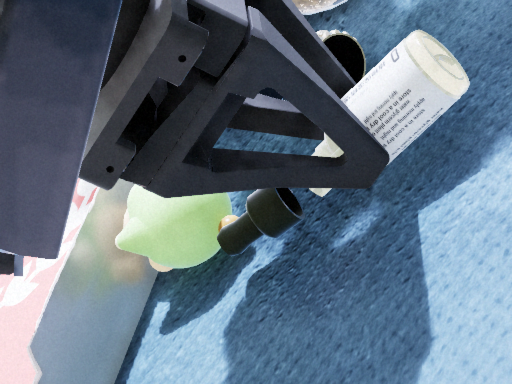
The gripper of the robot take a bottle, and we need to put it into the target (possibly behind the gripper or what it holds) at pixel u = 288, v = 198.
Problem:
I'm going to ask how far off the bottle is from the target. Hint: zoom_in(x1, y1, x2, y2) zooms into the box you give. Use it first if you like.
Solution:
zoom_in(250, 70, 450, 270)
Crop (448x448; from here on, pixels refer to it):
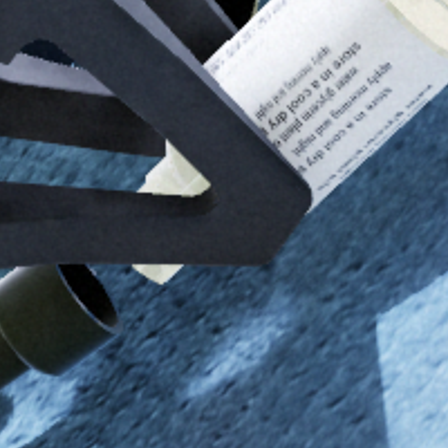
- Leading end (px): (137, 250)
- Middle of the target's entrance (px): (86, 287)
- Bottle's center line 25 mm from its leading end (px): (249, 145)
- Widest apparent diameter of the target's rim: 97 px
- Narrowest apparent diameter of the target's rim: 27 px
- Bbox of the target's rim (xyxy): [55, 247, 117, 327]
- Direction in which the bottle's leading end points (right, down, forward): [-0.68, 0.65, 0.35]
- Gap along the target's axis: 11.5 mm
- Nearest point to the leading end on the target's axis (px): (143, 245)
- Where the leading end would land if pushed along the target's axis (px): (79, 293)

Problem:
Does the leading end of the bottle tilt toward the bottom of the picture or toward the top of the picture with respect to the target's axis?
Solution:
Down

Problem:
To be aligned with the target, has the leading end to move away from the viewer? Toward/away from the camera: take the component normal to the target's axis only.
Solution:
Yes

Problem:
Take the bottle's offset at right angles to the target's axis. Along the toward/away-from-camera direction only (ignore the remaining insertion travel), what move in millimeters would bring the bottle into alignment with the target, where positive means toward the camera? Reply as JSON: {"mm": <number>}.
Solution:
{"mm": -5.0}

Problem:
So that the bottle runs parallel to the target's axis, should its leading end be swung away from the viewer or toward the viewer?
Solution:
Toward

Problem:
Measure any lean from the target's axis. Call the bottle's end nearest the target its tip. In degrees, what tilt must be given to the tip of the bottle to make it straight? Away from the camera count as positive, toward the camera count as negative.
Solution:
-4°
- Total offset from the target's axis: 5.0 mm
